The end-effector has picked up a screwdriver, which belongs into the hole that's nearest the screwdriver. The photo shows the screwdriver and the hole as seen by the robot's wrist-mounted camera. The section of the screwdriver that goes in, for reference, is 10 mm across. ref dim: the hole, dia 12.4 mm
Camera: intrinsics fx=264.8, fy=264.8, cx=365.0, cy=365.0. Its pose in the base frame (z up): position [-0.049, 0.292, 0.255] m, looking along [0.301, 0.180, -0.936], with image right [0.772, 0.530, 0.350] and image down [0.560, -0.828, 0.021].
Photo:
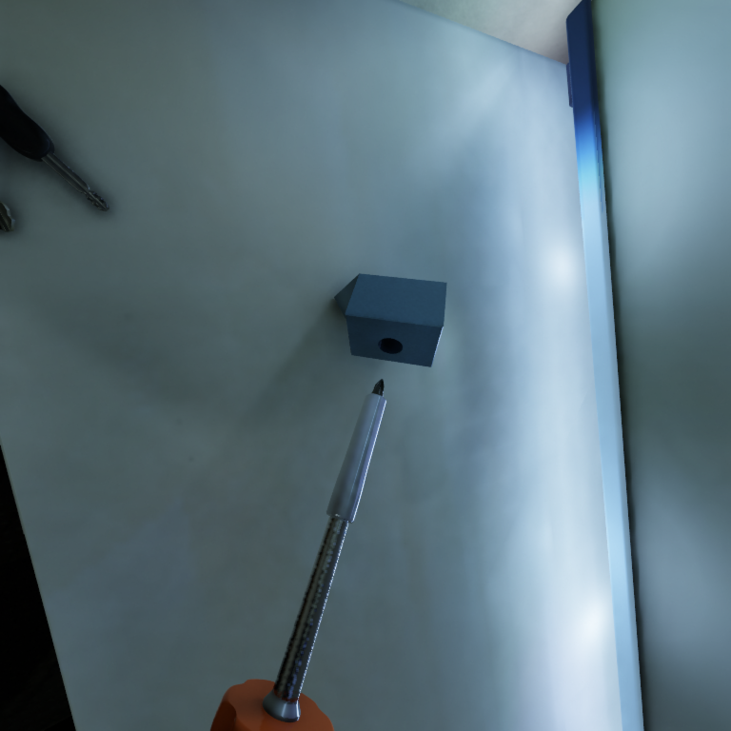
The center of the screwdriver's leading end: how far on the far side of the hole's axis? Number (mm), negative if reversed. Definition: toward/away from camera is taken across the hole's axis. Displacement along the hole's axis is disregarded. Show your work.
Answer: Leading end at (382, 379), hole at (390, 346)
Gap along the axis ≈ 18.1 mm
Pushed straight in, it lands at (388, 349)
Its miss has a component of 3.7 px farther from the camera
Scale that way ≈ 1.21 px/mm
Offset = 3.7 / 1.21 = 3.1 mm
Final answer: 3.1
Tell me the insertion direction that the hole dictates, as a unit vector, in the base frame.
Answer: [-0.13, 0.89, -0.45]
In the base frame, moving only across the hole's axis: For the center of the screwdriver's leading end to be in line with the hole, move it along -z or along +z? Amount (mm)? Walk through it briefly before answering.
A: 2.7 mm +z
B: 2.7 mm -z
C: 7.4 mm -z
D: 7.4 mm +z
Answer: Move right ≈ 0.5 mm, along [0.85, 0.33, 0.42]
Move farther from the camera ≈ -3.1 mm, along [0.52, -0.32, -0.79]
z: 0.5 × 0.42 + -3.1 × -0.79 = 2.7 mm
Final answer: A
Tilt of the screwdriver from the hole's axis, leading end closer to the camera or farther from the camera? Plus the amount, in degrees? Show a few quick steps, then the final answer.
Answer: If it were straight, the screwdriver would be seen about 60° from end-on
It's seen about 57° from end-on
Its back end leans 60 - 57 = 3° closer to the camera, so its leading end points farther from the camera
Final answer: 3° farther
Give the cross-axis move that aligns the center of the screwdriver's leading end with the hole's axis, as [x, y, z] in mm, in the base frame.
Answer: [-1.1, 1.2, 2.6]
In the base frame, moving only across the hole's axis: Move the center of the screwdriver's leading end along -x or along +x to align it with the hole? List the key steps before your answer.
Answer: Move right ≈ 0.5 mm, along [0.85, 0.33, 0.42]
Move farther from the camera ≈ -3.1 mm, along [0.52, -0.32, -0.79]
x: 0.5 × 0.85 + -3.1 × 0.52 = -1.2 mm
Final answer: -x
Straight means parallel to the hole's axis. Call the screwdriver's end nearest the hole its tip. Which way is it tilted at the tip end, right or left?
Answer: right
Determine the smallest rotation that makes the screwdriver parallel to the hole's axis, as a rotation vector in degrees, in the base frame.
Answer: [0, 2, 4]
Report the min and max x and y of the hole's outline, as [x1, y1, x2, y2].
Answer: [378, 338, 402, 353]
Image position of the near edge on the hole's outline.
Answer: (392, 338)
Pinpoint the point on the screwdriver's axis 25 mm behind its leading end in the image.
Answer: (367, 427)
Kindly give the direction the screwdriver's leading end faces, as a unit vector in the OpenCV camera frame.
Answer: [0.28, -0.77, 0.57]
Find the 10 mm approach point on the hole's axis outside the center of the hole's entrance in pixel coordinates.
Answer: (386, 362)
